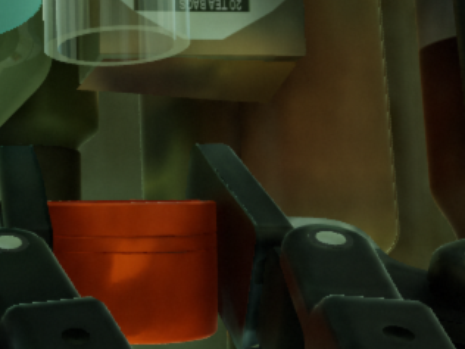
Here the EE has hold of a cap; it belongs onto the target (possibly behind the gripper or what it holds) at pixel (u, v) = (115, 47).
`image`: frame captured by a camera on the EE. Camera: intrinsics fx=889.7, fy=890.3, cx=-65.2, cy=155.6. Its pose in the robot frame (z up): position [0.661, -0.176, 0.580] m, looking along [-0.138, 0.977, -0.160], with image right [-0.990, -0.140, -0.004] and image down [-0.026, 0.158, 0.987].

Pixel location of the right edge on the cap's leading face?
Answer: [215, 200]
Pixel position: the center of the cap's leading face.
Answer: [122, 201]
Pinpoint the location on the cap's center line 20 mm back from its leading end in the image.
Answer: [124, 315]
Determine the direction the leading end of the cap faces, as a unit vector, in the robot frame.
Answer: [0.03, -0.12, -0.99]
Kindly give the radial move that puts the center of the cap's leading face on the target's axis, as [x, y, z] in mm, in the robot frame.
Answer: [0.2, 0.3, 0.0]
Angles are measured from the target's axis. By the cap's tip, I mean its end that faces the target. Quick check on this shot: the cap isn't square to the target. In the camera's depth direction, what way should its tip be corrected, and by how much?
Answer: Away from the camera, 7.1°
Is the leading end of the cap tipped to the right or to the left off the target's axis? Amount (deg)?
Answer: Right, 0.5°
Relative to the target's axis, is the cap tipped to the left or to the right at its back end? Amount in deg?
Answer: Left, 0.5°
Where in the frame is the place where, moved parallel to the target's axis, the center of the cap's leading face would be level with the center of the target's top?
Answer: [117, 46]
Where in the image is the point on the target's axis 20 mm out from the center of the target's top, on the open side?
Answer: [119, 155]
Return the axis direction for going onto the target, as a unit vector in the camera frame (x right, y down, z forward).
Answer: [0.00, -0.99, 0.16]
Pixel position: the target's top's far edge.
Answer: [116, 65]
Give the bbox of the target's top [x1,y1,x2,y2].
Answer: [44, 25, 189, 65]
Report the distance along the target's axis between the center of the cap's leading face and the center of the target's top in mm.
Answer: 28 mm
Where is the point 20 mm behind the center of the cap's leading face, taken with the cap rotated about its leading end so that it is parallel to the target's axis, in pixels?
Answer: [125, 316]
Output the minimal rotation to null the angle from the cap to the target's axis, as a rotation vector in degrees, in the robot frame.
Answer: [7, 2, 0]
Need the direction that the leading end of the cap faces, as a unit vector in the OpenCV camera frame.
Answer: [-0.01, -1.00, 0.04]
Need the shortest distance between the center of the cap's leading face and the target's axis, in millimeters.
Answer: 0 mm
